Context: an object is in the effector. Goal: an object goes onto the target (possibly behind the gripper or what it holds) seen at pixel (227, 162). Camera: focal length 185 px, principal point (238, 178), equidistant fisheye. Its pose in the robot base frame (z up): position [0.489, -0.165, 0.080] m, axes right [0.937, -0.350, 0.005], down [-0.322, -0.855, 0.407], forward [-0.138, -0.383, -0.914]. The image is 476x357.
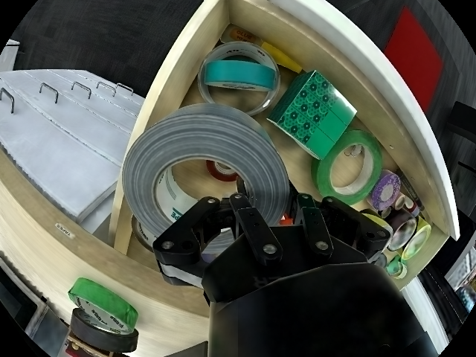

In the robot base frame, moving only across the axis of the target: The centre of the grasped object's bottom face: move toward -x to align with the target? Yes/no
No

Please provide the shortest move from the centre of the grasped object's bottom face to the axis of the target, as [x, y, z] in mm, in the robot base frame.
[14.1, -11.0, 0.0]

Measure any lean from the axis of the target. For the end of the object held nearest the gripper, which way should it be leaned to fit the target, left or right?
left

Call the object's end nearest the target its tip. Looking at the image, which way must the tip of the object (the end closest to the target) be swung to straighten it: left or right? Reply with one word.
right

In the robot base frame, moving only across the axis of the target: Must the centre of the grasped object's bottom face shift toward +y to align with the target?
No

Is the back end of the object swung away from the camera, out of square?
Yes

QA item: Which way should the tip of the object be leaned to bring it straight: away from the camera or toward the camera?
The tip should be leaned 7° away from the camera.

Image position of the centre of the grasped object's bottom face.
(208, 172)

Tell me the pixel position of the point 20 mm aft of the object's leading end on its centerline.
(206, 183)

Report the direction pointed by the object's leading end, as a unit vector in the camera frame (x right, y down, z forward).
[-0.03, -0.52, 0.85]

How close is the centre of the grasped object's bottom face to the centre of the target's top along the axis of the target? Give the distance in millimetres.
Unclear from this far: roughly 29 to 53 mm. A closer look would settle it.

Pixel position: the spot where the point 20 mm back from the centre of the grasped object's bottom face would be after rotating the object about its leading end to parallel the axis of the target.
(205, 180)

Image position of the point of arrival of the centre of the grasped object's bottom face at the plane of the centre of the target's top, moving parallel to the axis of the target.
(213, 158)
